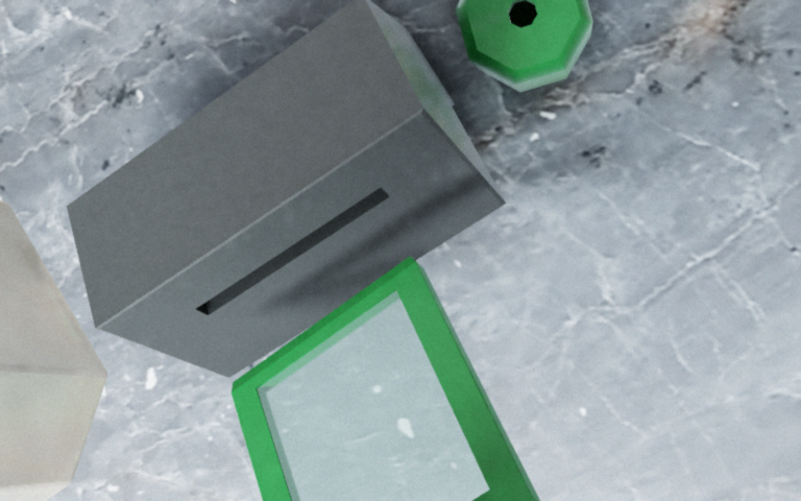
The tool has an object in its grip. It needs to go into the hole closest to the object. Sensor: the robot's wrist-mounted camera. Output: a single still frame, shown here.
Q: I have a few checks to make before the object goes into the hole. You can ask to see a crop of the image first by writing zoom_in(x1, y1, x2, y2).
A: zoom_in(140, 61, 580, 501)
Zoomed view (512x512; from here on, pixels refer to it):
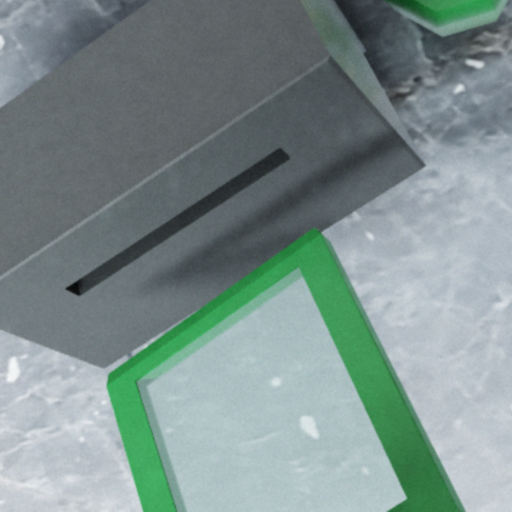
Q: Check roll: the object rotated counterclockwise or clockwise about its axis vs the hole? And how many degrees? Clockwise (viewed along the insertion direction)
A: Counterclockwise, 2°
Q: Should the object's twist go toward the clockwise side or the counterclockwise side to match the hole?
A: clockwise
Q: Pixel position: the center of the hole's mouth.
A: (176,224)
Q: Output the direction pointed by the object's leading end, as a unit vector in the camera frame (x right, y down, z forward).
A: [-0.35, -0.72, 0.60]
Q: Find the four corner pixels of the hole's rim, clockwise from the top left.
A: (64,289), (280,147), (291,157), (79,296)
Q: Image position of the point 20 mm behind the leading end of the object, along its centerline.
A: (243,386)
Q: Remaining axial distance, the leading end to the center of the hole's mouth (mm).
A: 20 mm
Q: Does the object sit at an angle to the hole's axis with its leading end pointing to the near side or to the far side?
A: Far side
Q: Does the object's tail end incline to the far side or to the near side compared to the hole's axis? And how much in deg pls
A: Near side, 6°
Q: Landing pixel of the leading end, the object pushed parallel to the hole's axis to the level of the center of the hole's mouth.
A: (180,224)
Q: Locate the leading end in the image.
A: (211,304)
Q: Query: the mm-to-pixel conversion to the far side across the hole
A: 2.6
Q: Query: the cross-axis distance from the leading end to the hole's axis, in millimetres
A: 1 mm
